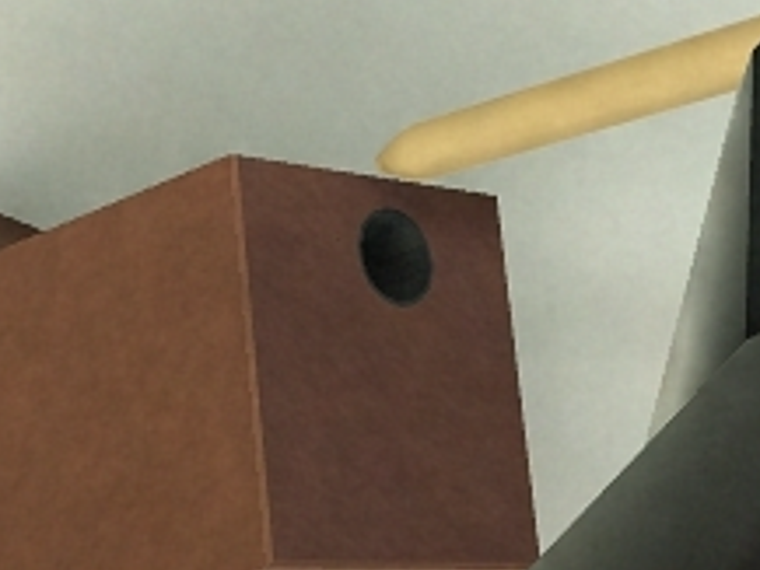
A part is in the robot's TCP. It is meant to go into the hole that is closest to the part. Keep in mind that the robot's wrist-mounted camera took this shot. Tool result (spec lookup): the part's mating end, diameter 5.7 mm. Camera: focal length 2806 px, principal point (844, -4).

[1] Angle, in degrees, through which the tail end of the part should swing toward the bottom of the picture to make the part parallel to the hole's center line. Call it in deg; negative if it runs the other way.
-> -4

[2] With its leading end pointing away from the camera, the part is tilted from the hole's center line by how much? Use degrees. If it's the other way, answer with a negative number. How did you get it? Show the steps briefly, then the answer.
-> Leading end at (383, 163)
30 mm back along its center line: (607, 96)
If it were straight, that would be at (615, 71)
The difference has a component of 15.4 px nearer to the camera
At about 6.81 px/mm, that's 15.4 / 6.81 = 2.3 mm
Its tail end leans asin(2.3 / 30) = 4° that way, so its leading end points further from the camera
Final answer: 4

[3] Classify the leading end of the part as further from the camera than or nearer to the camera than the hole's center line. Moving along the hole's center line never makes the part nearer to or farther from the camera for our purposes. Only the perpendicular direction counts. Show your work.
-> Leading end at (383, 163), hole at (395, 257)
Gap along the axis ≈ 5.8 mm
Pushed straight in, it lands at (341, 179)
Its miss has a component of 23.7 px nearer to the camera
Scale that way ≈ 7.12 px/mm
Offset = 23.7 / 7.12 = 3.3 mm
Final answer: Nearer
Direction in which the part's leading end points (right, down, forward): [-0.77, 0.24, 0.60]
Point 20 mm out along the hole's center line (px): (544, 202)
